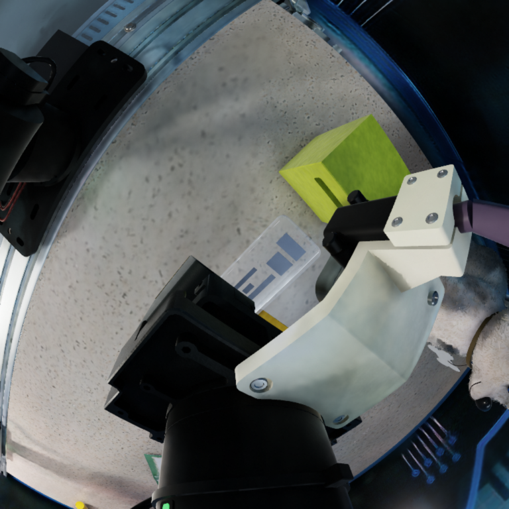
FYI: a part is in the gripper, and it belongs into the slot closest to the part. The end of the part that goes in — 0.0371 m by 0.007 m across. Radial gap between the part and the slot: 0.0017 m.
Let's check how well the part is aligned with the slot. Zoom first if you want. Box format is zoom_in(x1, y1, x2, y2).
zoom_in(180, 100, 400, 320)
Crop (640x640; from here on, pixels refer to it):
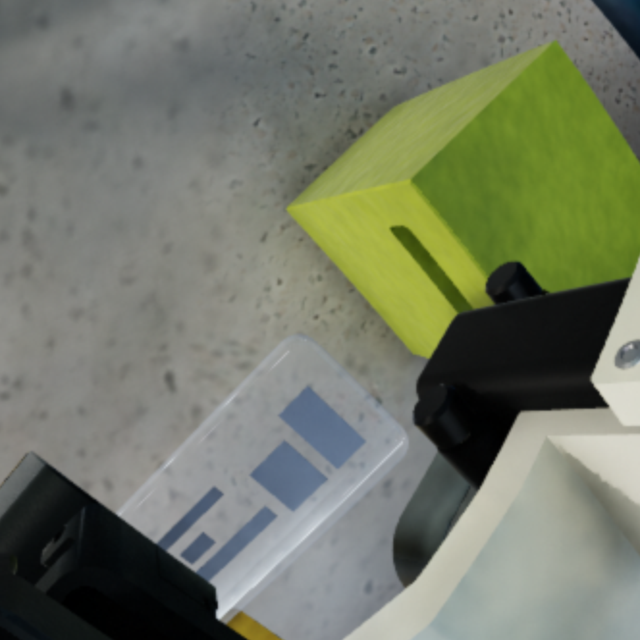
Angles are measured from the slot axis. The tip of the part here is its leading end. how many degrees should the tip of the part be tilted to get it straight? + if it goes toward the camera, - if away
-10°
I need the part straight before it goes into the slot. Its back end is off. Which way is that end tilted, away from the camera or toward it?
Away from the camera.
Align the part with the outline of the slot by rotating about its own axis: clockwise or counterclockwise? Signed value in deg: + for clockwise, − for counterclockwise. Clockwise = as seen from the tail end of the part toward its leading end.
-1
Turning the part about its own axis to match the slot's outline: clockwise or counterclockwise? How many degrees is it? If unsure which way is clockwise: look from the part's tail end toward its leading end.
counterclockwise, 1 degree
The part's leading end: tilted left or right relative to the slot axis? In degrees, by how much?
0 degrees
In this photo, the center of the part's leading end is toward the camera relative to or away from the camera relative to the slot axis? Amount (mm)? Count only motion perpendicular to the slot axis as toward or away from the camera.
toward, 5.9 mm
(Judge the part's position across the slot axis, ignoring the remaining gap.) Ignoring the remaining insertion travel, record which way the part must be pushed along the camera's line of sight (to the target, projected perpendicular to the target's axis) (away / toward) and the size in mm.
Away, 5.9 mm
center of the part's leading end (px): [360, 384]
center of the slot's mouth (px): [451, 293]
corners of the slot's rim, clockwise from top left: [387, 226], [406, 225], [512, 360], [489, 354]
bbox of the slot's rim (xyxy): [387, 225, 512, 360]
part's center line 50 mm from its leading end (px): [199, 544]
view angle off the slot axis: 71 degrees
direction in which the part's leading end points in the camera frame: [0.68, -0.70, -0.23]
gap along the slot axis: 30.6 mm
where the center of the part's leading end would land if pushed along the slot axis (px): [455, 286]
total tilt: 10 degrees
